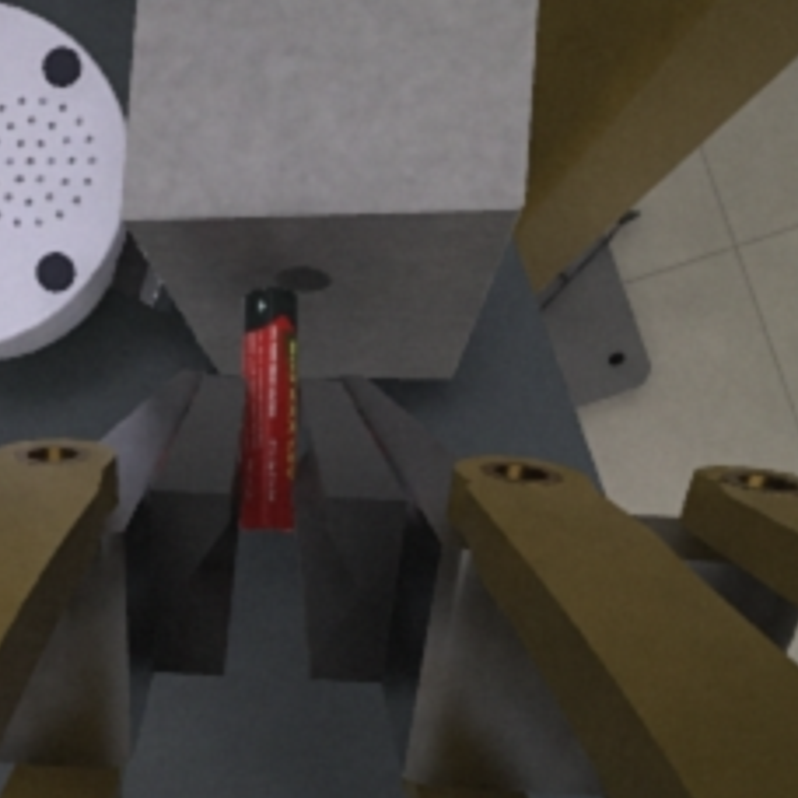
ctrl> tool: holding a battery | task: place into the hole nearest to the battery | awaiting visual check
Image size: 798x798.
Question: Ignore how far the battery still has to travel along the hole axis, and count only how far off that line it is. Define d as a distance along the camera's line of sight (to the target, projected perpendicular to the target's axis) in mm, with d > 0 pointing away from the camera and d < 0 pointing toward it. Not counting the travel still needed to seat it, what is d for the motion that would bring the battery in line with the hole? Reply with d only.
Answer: 8
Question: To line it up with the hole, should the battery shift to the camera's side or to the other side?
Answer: the other side
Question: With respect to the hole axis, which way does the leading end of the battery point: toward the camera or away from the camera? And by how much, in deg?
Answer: Toward, 3°
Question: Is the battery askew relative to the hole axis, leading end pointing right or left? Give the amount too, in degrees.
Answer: Left, 3°
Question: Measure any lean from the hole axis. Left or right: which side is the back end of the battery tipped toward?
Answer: Right
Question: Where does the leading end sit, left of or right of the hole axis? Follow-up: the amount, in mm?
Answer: Left, 6 mm
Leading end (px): (270, 291)
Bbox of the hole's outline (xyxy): [274, 266, 331, 292]
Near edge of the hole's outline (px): (304, 266)
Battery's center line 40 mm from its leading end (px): (267, 507)
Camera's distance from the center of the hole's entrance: 15.0 cm
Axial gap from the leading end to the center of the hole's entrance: 6 mm
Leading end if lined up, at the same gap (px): (300, 309)
